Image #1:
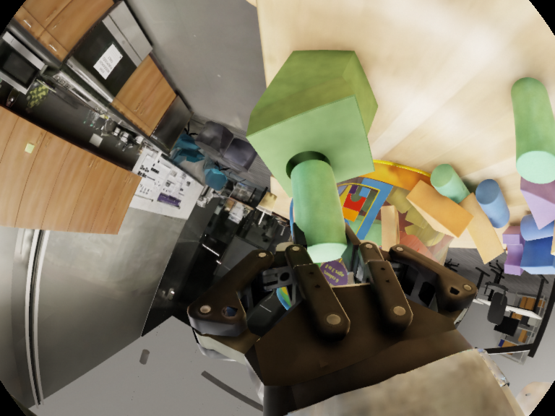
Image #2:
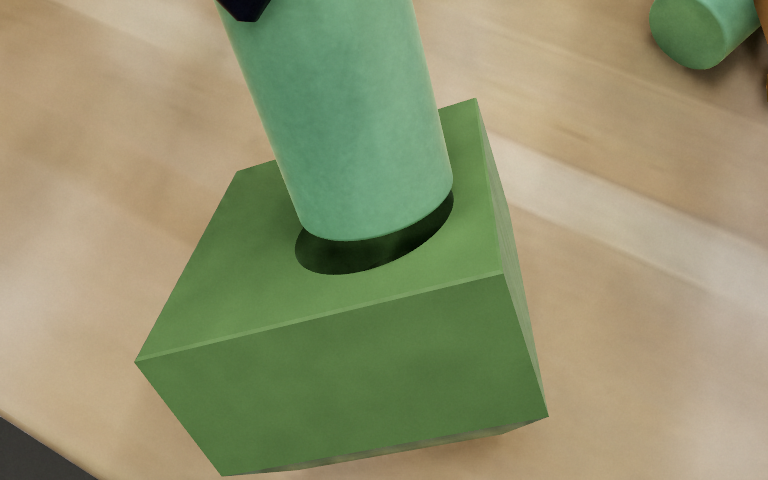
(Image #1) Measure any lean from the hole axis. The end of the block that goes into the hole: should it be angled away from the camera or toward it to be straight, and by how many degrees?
Away from the camera, 4.8°
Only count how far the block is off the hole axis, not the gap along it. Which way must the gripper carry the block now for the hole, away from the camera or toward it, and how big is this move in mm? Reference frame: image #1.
Toward the camera, 2 mm.
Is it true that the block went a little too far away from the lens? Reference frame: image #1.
Yes
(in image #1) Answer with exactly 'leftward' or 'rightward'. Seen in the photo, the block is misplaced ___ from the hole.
rightward
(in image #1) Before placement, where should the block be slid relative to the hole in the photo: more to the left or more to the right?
It should be slid more to the left.
